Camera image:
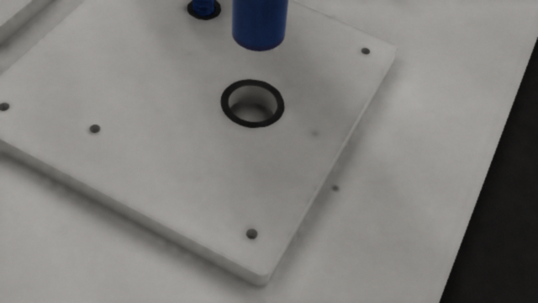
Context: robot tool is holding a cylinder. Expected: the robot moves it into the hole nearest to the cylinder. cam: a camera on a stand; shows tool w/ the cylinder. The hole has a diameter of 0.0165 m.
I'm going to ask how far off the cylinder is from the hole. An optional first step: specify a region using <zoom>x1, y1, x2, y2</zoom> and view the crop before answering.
<zoom>160, 0, 380, 220</zoom>
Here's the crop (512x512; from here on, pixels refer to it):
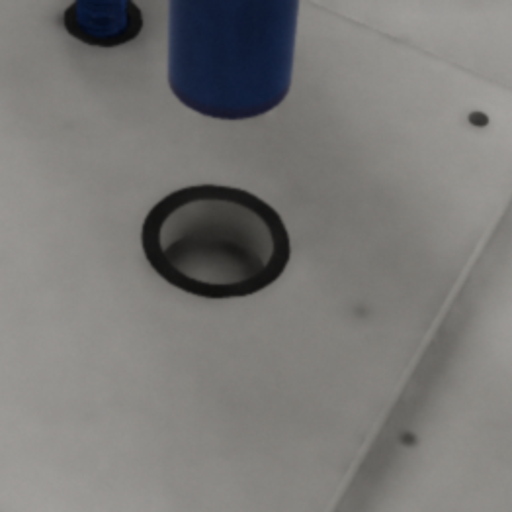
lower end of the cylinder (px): (229, 78)
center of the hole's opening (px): (216, 239)
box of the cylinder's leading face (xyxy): [167, 36, 291, 122]
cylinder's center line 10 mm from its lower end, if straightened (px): (237, 17)
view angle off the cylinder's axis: 47°
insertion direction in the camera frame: [-0.11, 0.60, 0.79]

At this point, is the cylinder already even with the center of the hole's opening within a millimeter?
no

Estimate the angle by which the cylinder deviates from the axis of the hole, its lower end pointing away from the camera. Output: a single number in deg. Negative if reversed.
0
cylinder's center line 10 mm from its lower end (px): (232, 17)
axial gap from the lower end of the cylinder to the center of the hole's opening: 32.2 mm
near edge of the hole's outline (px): (210, 284)
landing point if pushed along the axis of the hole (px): (207, 242)
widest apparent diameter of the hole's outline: 115 px
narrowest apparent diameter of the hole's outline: 86 px
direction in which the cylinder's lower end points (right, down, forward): [-0.05, 0.60, 0.80]
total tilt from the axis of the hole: 4°
